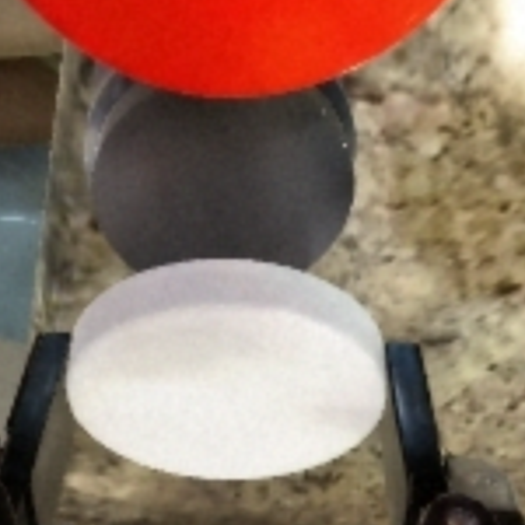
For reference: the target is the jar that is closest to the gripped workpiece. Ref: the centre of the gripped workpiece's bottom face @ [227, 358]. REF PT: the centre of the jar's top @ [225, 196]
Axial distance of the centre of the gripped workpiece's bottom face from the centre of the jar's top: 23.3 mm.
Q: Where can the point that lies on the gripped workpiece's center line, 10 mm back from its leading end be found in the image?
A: [225, 400]

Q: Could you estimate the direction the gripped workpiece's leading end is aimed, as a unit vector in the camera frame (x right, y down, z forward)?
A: [0.02, -0.71, 0.71]

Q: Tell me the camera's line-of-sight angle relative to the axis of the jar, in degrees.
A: 34 deg

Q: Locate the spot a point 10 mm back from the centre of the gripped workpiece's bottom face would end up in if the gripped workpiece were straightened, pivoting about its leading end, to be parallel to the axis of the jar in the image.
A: [230, 394]

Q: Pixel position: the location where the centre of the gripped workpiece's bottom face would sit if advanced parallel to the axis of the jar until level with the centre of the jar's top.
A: [222, 287]

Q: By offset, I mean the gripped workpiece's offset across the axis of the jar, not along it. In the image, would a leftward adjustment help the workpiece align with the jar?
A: No

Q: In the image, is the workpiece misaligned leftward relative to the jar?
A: Yes

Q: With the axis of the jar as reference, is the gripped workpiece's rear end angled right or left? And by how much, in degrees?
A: Left, 6 deg

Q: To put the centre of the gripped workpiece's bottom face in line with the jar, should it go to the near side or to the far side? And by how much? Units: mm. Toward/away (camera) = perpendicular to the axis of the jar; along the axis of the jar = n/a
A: Near side, 25.6 mm

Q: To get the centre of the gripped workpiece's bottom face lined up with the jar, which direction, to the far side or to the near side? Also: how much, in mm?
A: Near side, 25.6 mm

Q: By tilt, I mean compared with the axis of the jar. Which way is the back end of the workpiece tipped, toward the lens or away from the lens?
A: Away from the lens
